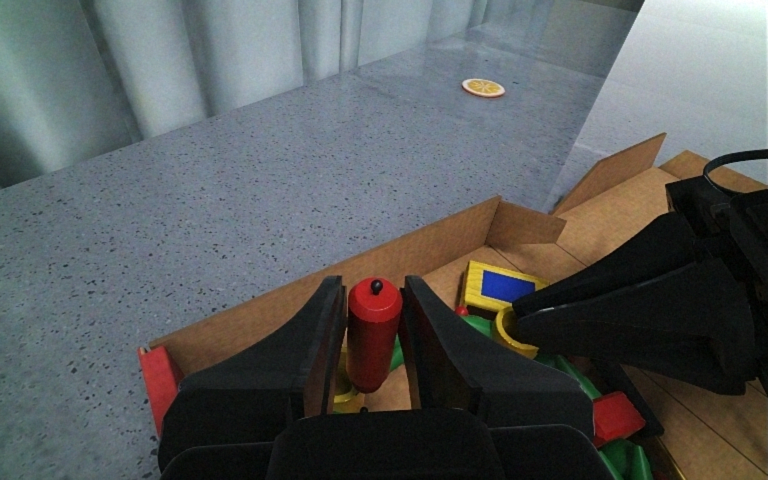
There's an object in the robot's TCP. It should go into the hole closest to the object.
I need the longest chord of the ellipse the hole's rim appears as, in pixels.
47 px
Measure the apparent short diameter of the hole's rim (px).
43 px
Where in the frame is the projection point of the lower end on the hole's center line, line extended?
(337,366)
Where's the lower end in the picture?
(366,379)
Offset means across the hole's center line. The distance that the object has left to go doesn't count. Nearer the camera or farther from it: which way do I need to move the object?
Farther from it.
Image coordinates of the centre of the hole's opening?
(337,372)
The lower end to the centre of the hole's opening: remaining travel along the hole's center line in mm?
5.1 mm
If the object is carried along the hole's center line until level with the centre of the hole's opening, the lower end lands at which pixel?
(366,385)
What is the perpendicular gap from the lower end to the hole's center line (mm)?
12.8 mm
